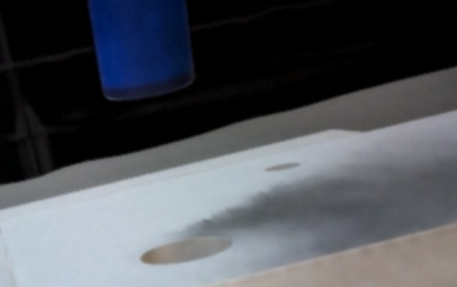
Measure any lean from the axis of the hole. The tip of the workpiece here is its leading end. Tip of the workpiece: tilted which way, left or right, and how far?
2° to the left
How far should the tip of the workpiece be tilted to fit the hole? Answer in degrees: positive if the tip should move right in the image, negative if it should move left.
+2°
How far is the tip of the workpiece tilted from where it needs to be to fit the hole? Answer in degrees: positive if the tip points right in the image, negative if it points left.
-2°
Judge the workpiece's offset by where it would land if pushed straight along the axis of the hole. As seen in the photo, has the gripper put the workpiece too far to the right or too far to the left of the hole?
It has put it too far to the left.
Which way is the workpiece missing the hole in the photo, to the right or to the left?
It's missing it to the left.
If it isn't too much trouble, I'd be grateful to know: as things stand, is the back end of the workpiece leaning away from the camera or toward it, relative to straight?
Toward
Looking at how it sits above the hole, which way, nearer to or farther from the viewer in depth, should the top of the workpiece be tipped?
Away from the viewer
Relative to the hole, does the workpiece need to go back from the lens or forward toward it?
Forward toward the lens, 2 mm.
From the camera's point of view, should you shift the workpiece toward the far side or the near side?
The near side
